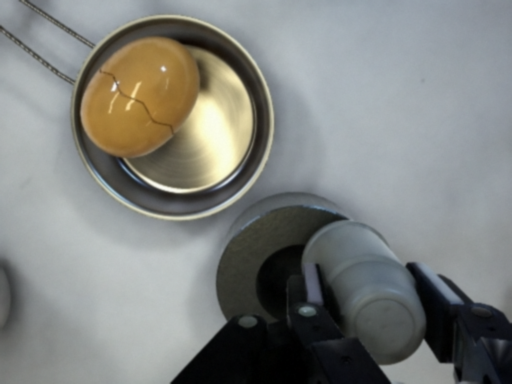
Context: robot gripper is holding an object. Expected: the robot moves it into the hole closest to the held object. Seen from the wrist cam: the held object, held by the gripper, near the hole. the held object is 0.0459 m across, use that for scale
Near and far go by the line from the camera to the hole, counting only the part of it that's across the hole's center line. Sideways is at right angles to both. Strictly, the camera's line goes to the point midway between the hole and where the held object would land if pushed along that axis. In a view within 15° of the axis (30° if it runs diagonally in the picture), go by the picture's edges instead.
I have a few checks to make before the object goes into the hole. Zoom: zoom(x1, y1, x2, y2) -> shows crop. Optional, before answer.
zoom(242, 114, 512, 384)
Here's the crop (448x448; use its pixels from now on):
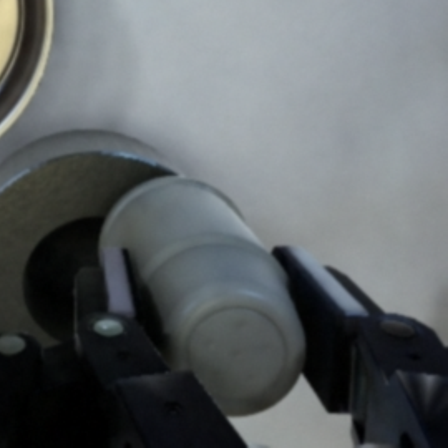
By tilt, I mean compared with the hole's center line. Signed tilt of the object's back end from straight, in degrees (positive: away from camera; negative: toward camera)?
-9°
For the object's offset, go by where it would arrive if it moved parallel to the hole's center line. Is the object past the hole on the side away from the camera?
No
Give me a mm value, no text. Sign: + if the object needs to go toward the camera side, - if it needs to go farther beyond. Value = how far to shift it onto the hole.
-4.6
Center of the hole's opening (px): (94, 284)
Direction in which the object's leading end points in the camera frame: [0.06, -0.11, 0.99]
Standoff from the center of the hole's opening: 4.7 mm
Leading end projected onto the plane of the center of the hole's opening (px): (169, 241)
